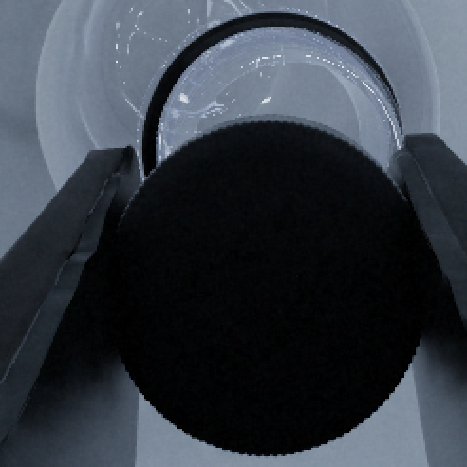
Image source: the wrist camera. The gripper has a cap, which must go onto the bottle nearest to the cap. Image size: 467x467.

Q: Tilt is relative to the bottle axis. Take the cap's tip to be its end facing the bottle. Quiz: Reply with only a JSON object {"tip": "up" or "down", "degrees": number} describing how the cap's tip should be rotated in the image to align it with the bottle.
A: {"tip": "up", "degrees": 6}
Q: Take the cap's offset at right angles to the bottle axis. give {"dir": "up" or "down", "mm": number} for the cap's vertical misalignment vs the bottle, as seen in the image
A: {"dir": "down", "mm": 8.8}
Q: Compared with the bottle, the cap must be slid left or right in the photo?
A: Right
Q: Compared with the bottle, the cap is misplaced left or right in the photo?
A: Left
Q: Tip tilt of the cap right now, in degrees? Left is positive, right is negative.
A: -8°
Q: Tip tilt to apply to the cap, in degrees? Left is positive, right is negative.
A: +8°
